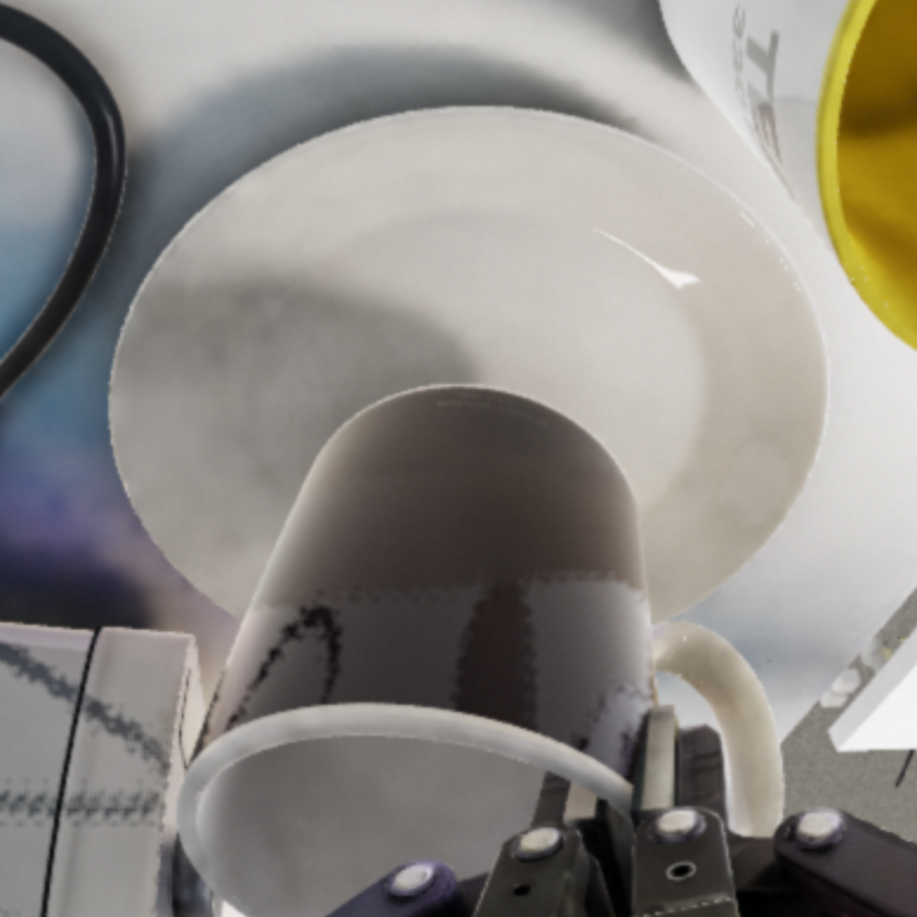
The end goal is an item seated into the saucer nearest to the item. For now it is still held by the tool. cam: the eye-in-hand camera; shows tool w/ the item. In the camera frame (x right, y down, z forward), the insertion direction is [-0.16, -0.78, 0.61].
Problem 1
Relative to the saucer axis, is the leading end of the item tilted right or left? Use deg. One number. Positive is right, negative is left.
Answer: 8
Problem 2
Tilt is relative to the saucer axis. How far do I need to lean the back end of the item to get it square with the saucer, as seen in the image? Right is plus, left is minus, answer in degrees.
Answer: 8°
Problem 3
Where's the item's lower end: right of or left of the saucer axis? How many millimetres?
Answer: left, 2 mm
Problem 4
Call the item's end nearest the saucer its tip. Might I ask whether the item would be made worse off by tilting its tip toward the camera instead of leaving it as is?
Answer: No
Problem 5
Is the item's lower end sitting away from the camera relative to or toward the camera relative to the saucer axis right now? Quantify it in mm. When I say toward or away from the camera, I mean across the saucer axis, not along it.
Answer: away, 10 mm
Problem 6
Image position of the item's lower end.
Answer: (470, 529)
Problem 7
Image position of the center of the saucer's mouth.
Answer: (473, 467)
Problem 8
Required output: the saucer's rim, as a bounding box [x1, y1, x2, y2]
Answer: [117, 119, 820, 671]
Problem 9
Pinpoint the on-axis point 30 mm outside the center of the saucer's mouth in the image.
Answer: (478, 554)
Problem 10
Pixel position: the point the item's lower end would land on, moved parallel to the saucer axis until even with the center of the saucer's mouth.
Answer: (468, 497)
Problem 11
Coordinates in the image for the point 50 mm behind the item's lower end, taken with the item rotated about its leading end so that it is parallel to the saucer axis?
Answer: (481, 694)
